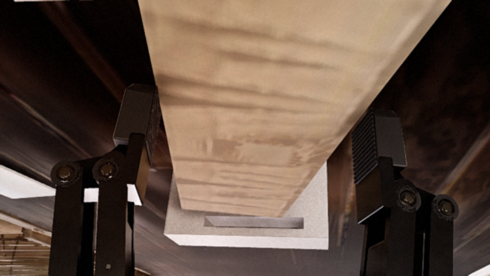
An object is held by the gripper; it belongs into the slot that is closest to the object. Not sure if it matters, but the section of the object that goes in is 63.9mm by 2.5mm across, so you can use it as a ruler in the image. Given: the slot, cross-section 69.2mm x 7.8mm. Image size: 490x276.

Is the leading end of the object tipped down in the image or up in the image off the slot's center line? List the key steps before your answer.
Leading end at [232, 211]
50 mm back along its center line: [238, 189]
If it were straight, that would be at [213, 184]
The difference has a component of 5.2 px down in the image
At about 1.79 px/mm, that's 5.2 / 1.79 = 2.9 mm
Its tail end leans asin(2.9 / 50) = 3° that way, so its leading end points up in the image
So: up
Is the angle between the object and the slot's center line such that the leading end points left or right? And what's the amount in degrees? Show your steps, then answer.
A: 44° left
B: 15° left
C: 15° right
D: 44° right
Leading end at [232, 211]
50 mm back along its center line: [238, 189]
If it were straight, that would be at [213, 184]
The difference has a component of 23.7 px right
At about 1.85 px/mm, that's 23.7 / 1.85 = 12.8 mm
Its tail end leans asin(12.8 / 50) = 15° that way, so its leading end points left
So: B
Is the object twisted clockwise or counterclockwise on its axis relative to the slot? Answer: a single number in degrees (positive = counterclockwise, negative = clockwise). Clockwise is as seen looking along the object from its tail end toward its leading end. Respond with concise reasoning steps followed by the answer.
Across its leading end, its midline runs from [182, 207] to [281, 216]
Matched to the slot, that would run from [182, 207] to [281, 215]
So it's rolled about 1° clockwise
So: -1
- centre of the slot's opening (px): [252, 222]
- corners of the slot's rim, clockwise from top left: [204, 215], [303, 217], [303, 228], [203, 226]
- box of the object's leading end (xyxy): [181, 205, 281, 218]
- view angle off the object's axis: 14°
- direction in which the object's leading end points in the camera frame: [-0.09, 0.39, 0.91]
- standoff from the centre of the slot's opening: 24.6 mm
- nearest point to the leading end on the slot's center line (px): [247, 211]
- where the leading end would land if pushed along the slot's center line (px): [239, 221]
